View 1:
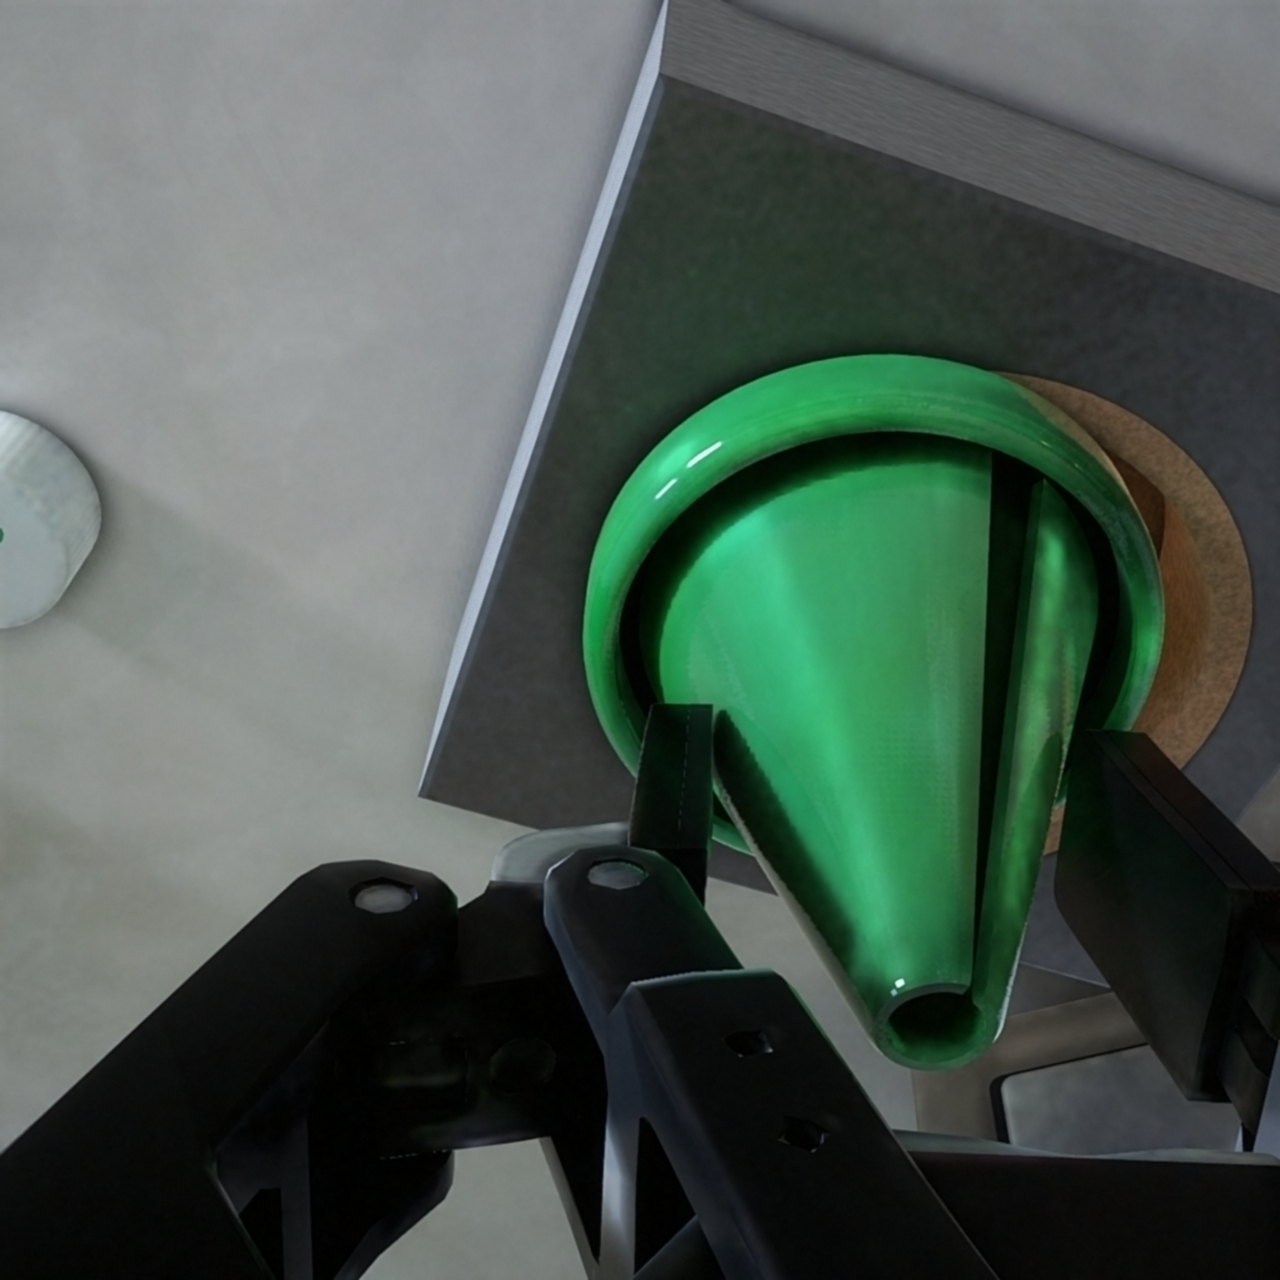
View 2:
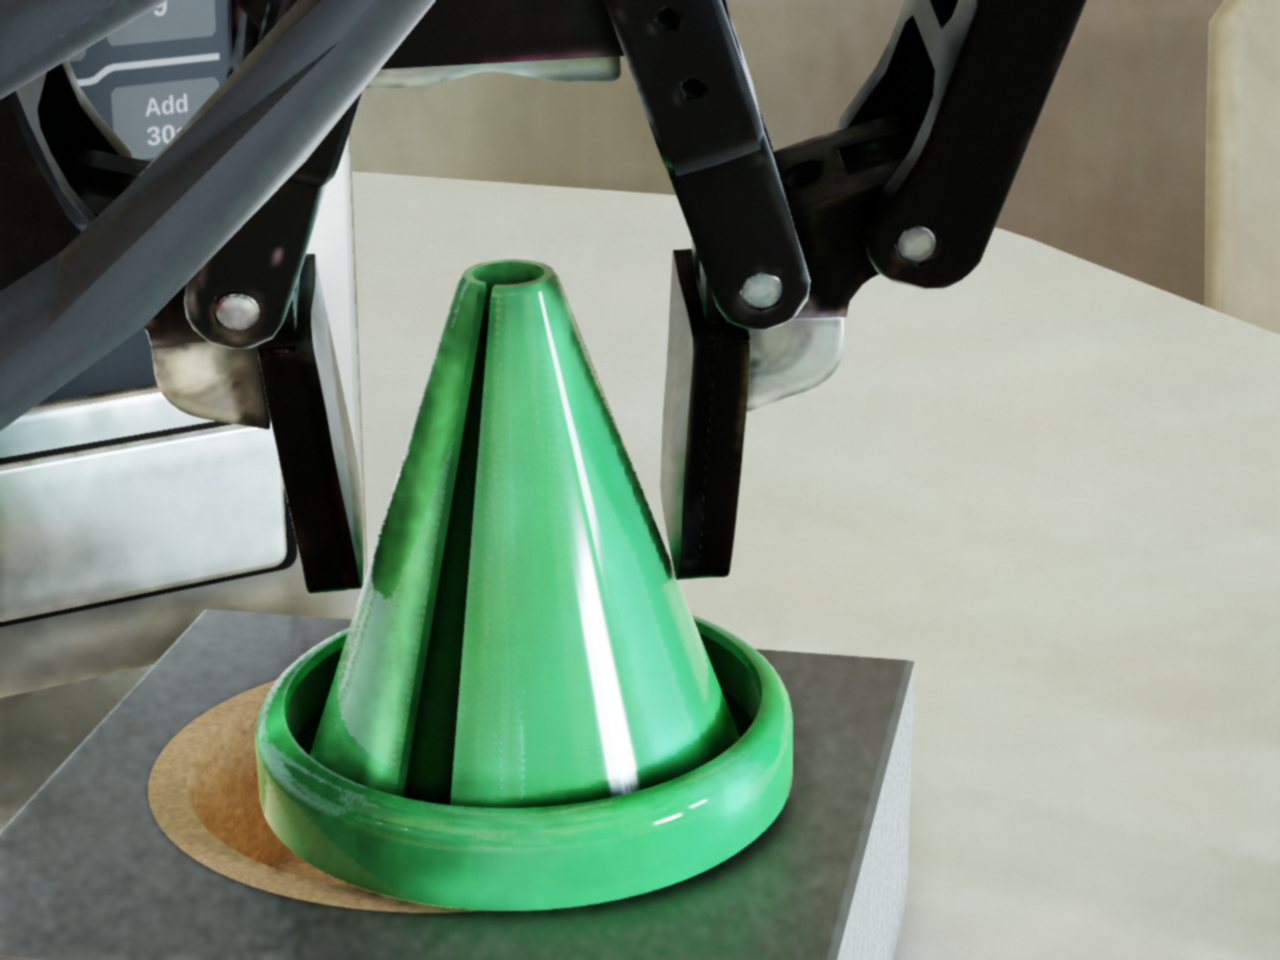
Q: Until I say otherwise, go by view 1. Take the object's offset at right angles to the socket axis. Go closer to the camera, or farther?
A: Farther.
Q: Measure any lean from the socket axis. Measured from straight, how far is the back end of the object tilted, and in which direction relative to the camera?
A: 2°, toward the camera
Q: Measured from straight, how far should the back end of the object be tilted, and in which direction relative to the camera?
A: 2°, away from the camera
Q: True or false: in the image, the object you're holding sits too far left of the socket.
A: True
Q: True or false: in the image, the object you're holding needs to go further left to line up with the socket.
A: False
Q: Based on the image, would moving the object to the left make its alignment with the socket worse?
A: Yes
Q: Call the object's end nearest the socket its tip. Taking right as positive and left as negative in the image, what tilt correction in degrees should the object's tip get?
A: 2°
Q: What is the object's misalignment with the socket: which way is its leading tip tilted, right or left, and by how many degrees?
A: Left, 2 degrees
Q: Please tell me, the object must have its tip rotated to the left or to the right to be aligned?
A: To the right.
